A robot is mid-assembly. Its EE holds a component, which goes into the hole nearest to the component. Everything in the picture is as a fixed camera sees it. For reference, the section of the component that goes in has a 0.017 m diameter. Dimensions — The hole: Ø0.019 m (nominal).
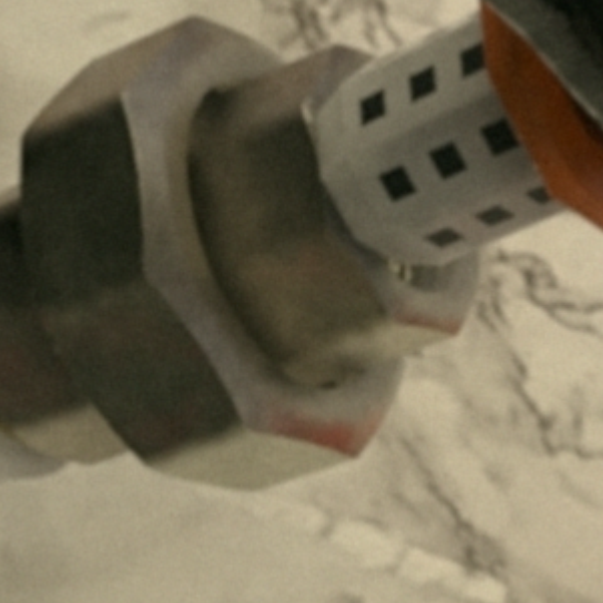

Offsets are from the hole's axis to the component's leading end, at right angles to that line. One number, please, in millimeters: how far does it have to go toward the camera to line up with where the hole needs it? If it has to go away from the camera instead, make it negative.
-6.9 mm
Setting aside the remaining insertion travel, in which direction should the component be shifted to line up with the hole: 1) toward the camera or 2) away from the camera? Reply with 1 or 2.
2
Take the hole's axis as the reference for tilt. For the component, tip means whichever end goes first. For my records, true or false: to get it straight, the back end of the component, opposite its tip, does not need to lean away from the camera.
False
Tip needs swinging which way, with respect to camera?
Toward the camera.
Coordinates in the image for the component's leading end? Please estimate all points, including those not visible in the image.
[368, 179]
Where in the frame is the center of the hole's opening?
[406, 187]
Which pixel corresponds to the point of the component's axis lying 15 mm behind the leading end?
[513, 112]
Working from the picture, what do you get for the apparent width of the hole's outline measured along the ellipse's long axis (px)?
217 px
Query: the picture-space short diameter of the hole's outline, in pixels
97 px
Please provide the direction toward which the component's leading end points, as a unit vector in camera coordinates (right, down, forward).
[-0.83, 0.31, 0.46]
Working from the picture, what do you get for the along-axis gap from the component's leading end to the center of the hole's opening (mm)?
0.4 mm
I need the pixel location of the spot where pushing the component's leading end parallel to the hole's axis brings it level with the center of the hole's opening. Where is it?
[364, 181]
